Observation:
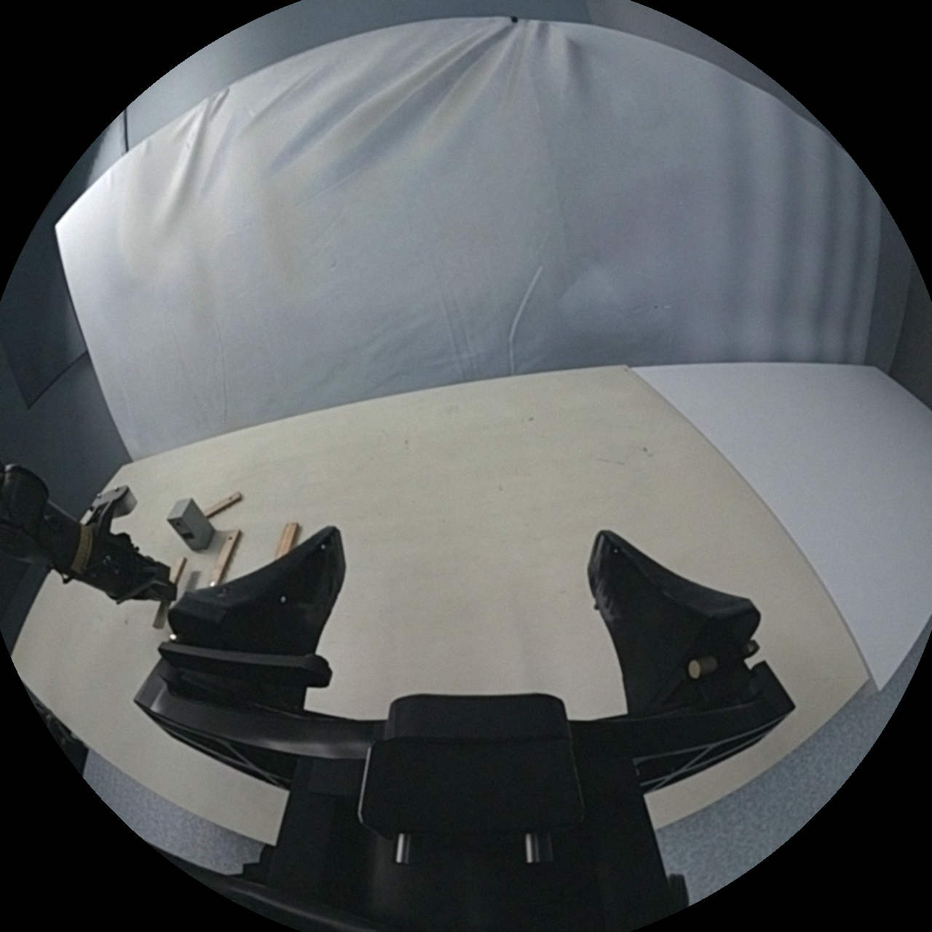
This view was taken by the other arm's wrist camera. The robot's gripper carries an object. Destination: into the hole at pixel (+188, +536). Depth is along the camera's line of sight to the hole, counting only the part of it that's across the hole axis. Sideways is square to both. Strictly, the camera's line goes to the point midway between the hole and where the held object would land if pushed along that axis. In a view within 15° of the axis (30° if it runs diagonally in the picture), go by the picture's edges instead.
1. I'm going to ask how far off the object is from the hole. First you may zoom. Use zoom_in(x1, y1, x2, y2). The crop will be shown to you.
zoom_in(150, 530, 250, 630)
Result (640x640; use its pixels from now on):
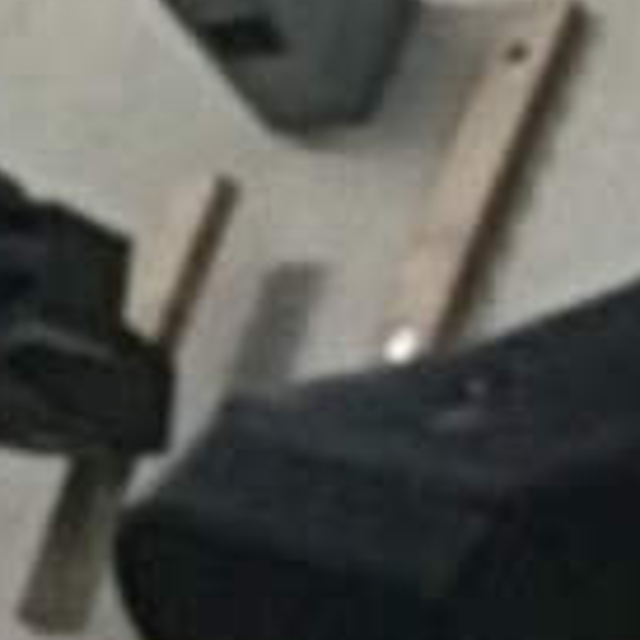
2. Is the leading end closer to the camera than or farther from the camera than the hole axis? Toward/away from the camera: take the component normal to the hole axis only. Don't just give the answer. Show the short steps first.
Leading end at (210, 184), hole at (245, 38)
Gap along the axis ≈ 33.1 mm
Pushed straight in, it lands at (263, 69)
Its miss has a component of 16.2 px farther from the camera
Scale that way ≈ 2.21 px/mm
Offset = 16.2 / 2.21 = 7.3 mm
Answer: farther
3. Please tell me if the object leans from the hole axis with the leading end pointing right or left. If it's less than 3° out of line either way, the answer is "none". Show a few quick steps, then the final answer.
Leading end at (210, 184)
50 mm back along its center line: (134, 375)
If it were straight, that would be at (130, 374)
The difference has a component of 4.5 px right
At about 4.73 px/mm, that's 4.5 / 4.73 = 1.0 mm
Its back end leans asin(1.0 / 50) = 1° that way, so its leading end points left
Answer: none
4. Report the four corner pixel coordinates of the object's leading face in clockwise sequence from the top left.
(178, 180), (221, 167), (243, 188), (200, 200)
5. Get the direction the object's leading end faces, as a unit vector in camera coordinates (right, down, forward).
[-0.16, -0.61, 0.78]
